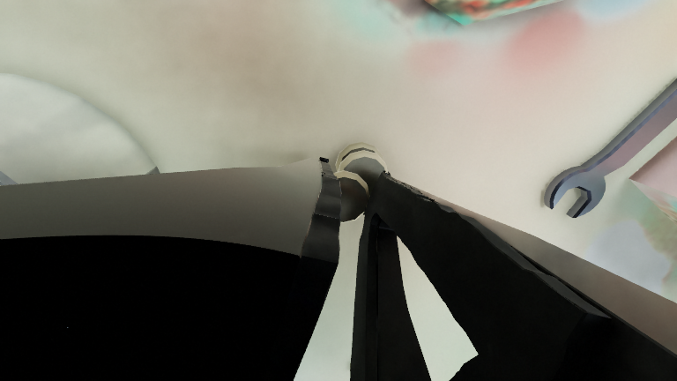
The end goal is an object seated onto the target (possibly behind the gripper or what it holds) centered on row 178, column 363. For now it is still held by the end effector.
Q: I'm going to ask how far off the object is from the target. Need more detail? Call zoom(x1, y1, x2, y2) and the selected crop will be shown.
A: zoom(280, 100, 420, 240)
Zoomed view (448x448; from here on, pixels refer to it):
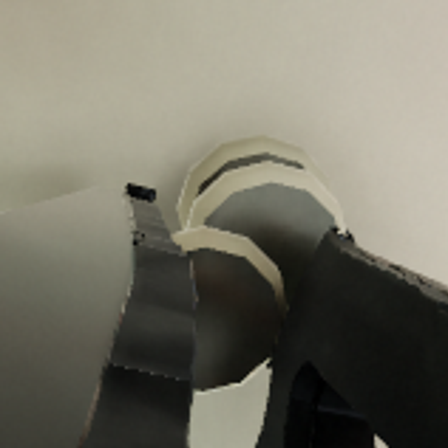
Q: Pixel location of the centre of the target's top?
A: (268, 251)
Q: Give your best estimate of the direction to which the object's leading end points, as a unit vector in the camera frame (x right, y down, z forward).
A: [-0.04, -0.33, 0.94]
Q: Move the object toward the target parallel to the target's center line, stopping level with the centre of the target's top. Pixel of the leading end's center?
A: (199, 294)
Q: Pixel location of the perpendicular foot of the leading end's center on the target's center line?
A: (272, 261)
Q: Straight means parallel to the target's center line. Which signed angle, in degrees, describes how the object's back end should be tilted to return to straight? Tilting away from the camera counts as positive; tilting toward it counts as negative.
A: +5°
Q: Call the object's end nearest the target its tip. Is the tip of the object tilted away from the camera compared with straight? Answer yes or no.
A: yes
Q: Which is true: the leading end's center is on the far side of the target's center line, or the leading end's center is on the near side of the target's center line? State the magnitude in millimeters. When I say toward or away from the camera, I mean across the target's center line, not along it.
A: Far side, 2 mm
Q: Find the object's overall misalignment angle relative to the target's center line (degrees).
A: 5°
